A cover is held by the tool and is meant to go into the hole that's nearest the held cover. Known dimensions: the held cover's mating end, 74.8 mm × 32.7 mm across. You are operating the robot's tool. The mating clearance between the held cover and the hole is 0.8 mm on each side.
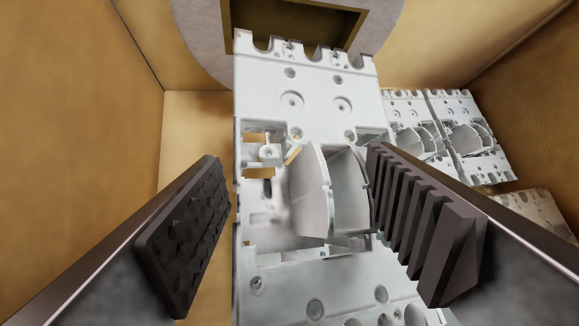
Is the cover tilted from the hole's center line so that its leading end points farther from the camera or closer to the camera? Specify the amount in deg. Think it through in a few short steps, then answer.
Leading end at (300, 67)
50 mm back along its center line: (309, 145)
If it were straight, that would be at (315, 143)
The difference has a component of 0.8 px farther from the camera
At about 0.79 px/mm, that's 0.8 / 0.79 = 1.0 mm
Its rear end leans asin(1.0 / 50) = 1° that way, so its leading end points closer to the camera
Answer: 1° closer
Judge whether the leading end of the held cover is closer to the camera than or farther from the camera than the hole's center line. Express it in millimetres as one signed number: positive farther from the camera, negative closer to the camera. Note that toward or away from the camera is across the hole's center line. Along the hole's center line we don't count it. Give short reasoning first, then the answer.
Leading end at (300, 67), hole at (293, 33)
Gap along the axis ≈ 27.2 mm
Pushed straight in, it lands at (293, 34)
Its miss has a component of 0.9 px farther from the camera
Scale that way ≈ 1.5 px/mm
Offset = 0.9 / 1.5 = 0.6 mm
Answer: 0.6
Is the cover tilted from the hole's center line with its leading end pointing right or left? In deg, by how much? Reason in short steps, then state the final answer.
Leading end at (300, 67)
50 mm back along its center line: (309, 145)
If it were straight, that would be at (315, 143)
The difference has a component of 6.3 px left
At about 2.0 px/mm, that's 6.3 / 2.0 = 3.2 mm
Its rear end leans asin(3.2 / 50) = 4° that way, so its leading end points right
Answer: 4° right
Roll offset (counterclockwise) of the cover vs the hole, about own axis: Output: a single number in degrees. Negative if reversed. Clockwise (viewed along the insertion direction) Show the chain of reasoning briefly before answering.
Across its leading end, its midline runs from (234, 56) to (355, 75)
Matched to the hole, that would run from (234, 60) to (356, 73)
So it's rolled about 3° clockwise
Answer: -3
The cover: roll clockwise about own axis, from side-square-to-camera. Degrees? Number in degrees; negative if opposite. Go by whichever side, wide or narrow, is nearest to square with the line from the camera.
24
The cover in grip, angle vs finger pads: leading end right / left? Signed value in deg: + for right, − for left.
-1
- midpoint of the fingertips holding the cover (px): (297, 178)
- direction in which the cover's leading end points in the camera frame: [-0.08, -0.95, 0.30]
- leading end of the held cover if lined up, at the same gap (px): (300, 66)
